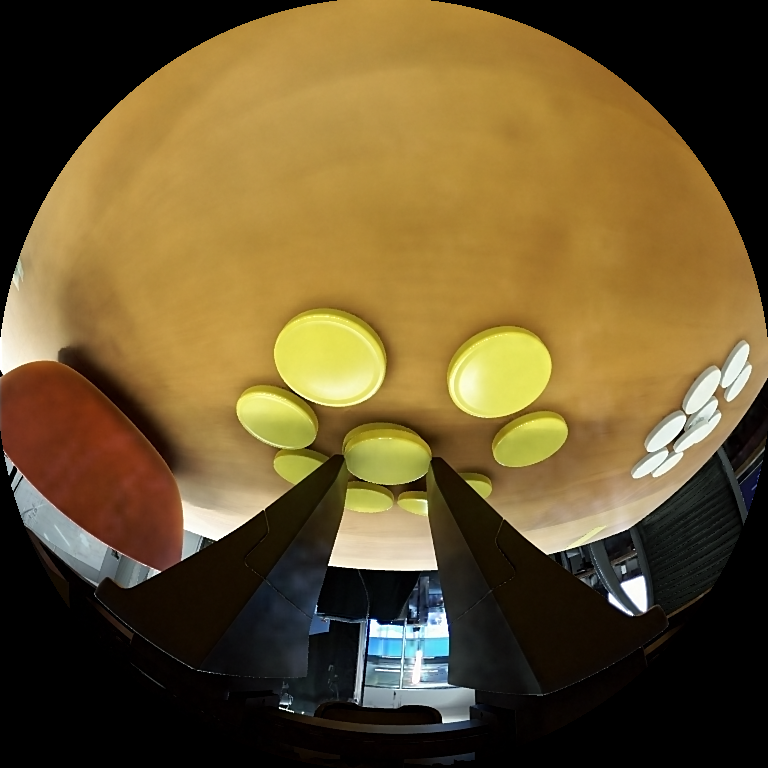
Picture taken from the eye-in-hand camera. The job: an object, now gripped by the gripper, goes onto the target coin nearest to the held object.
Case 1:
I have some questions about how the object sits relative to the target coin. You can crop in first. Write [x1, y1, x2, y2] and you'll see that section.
[280, 350, 440, 510]
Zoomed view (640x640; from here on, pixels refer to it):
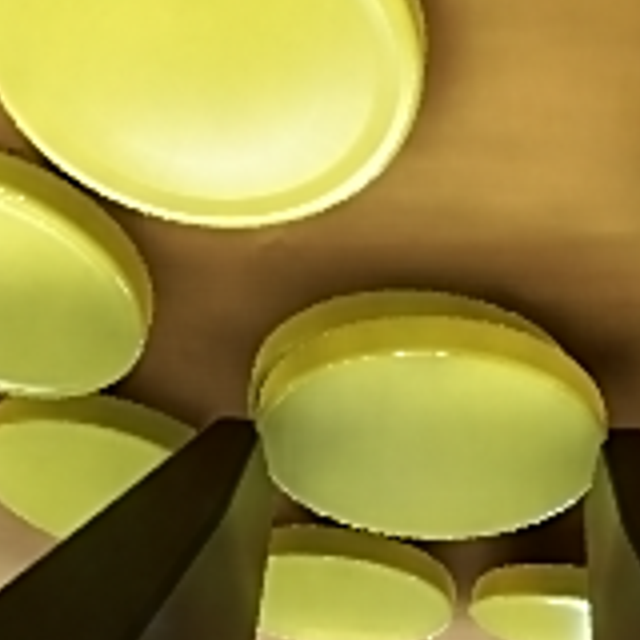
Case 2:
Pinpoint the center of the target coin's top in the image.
[412, 428]
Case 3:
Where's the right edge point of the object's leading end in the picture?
[602, 428]
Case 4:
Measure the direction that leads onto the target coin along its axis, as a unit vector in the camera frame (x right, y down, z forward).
[0.06, -0.66, 0.75]
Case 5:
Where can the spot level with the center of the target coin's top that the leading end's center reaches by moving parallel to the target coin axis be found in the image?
[432, 410]
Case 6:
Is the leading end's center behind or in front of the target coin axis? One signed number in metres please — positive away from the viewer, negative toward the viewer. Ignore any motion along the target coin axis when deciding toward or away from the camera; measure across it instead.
-0.003
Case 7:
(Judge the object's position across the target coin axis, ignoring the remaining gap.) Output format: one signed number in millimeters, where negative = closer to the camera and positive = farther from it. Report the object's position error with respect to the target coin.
-3
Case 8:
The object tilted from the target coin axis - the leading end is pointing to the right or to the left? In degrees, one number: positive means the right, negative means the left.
-1
